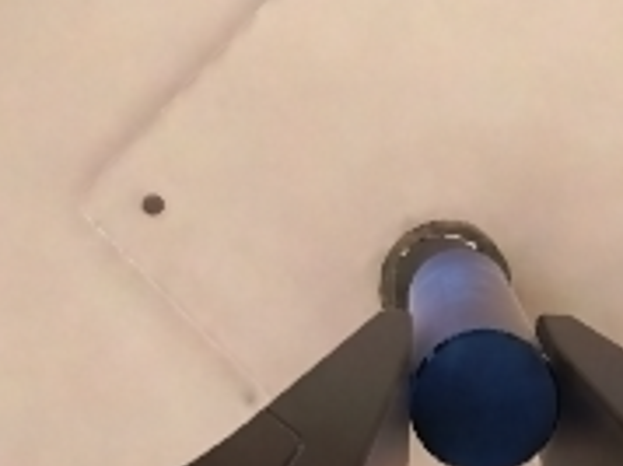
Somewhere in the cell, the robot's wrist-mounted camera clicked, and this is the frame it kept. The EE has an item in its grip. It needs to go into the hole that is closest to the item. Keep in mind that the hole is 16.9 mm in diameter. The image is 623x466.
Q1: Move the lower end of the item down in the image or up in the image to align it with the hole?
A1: up

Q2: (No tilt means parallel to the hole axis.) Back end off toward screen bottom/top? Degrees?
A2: Toward screen bottom, 12°

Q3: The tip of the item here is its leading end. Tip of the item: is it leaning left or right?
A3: Left.

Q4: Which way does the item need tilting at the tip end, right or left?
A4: Right

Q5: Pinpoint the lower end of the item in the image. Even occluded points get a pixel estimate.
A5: (459,297)

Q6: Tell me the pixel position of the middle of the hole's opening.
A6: (443,286)

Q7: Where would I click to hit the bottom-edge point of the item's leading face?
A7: (459,347)

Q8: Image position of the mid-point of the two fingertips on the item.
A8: (464,352)

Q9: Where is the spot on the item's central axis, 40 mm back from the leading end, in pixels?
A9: (478,377)

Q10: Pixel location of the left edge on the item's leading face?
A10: (408,298)

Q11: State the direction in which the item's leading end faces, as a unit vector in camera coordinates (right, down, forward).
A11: [0.00, -0.13, 0.99]

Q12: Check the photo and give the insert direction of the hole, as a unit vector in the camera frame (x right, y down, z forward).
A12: [0.04, 0.08, 1.00]

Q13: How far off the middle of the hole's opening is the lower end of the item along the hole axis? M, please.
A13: Can't tell exactly when looking along the axis: about 0.0000 to 0.0160 m. A side view would help.

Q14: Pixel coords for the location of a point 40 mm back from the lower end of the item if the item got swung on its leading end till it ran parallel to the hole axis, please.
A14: (463,305)

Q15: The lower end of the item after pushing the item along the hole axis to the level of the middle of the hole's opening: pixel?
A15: (459,297)
